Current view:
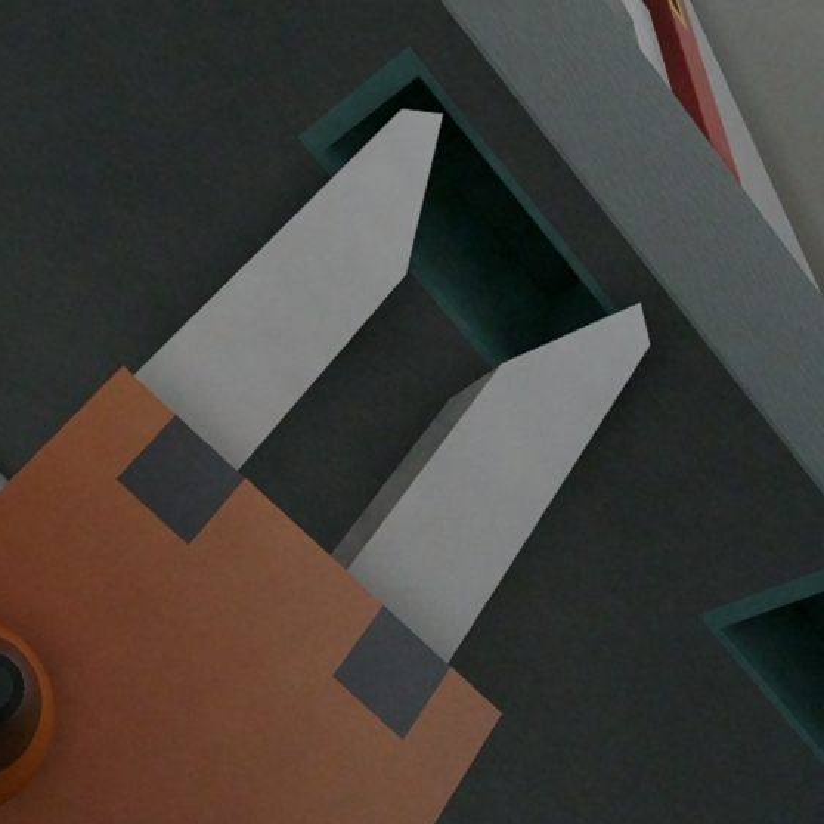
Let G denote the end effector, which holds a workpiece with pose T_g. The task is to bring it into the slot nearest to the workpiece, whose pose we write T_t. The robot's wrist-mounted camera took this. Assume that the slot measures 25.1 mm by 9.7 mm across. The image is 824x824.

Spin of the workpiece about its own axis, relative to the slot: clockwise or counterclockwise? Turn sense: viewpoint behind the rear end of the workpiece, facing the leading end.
counterclockwise
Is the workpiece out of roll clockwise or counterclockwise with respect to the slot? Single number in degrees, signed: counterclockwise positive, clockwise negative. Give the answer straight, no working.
11
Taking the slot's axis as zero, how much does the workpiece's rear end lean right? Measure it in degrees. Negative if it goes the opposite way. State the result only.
-13
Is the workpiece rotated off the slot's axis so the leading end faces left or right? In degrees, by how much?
right, 13°
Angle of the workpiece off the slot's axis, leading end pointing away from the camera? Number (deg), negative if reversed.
-19
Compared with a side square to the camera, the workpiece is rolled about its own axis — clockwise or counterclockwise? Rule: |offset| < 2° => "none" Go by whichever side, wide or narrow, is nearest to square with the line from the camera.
clockwise
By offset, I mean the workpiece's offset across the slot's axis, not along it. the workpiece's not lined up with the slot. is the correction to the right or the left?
to the left
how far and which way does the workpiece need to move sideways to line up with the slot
2.4 mm left
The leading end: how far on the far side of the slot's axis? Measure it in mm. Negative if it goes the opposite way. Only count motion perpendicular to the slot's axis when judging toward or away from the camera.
-7.9
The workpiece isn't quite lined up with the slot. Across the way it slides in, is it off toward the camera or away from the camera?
toward
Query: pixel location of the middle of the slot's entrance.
(473, 242)
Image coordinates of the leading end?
(515, 231)
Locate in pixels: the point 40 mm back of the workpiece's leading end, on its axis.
(122, 717)
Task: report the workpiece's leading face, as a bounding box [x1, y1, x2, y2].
[380, 97, 657, 354]
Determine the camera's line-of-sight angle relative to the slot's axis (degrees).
28°
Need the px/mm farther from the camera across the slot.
11.9
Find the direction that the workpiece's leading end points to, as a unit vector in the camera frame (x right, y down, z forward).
[0.58, -0.66, 0.48]
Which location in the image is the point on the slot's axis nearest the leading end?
(440, 316)
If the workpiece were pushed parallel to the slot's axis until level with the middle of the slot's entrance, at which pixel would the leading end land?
(542, 162)
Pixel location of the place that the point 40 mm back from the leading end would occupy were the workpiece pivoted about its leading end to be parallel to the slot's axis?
(344, 674)
